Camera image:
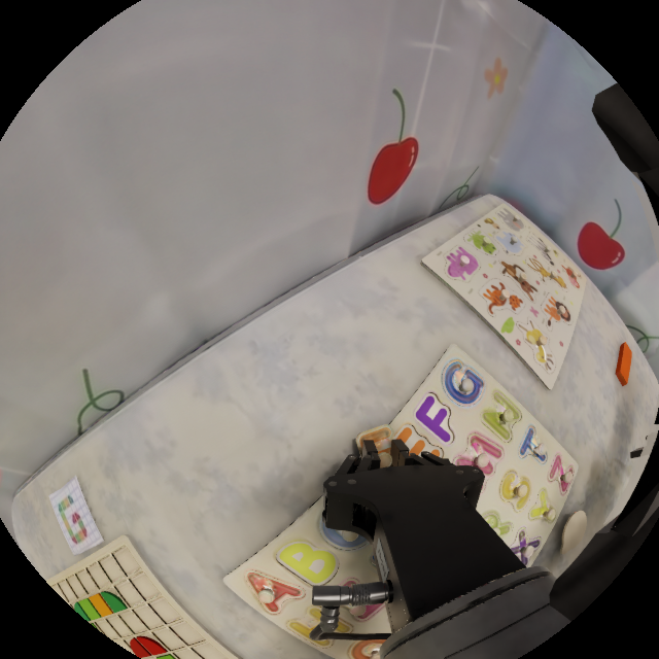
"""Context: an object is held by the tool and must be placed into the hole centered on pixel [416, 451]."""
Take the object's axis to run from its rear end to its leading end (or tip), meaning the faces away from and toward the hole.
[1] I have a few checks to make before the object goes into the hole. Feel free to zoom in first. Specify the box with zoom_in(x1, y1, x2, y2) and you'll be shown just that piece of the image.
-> zoom_in(270, 350, 510, 590)
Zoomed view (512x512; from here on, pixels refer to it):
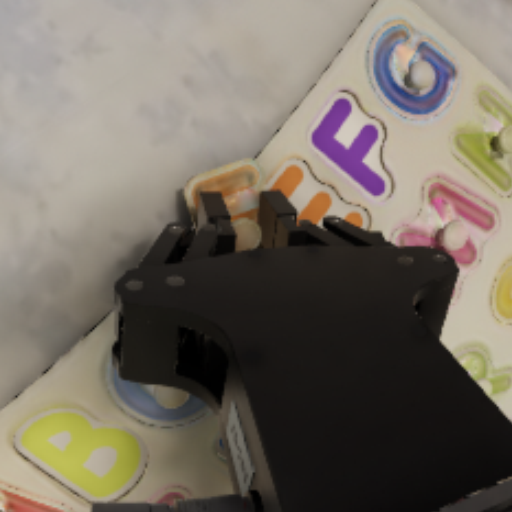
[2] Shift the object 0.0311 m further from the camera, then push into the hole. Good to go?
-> No. Tilt the object's rear end 5° toward the top of the picture, pivoting on its leading end. Twist it 30° anticlockwise, as seen from its rear end. Then make that move, and slide it straight in.
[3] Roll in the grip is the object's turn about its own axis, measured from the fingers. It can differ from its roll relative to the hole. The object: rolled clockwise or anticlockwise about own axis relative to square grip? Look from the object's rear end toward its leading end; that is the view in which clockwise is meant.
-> Anticlockwise
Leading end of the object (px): (239,224)
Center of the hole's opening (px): (313,215)
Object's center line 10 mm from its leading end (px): (245,226)
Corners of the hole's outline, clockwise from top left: (291,149), (378,216), (334,281), (243,212)
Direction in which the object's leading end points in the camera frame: [-0.03, 0.40, 0.92]
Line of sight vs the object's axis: 14°
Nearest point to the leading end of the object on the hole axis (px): (319,215)
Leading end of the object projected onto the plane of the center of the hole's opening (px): (235,225)
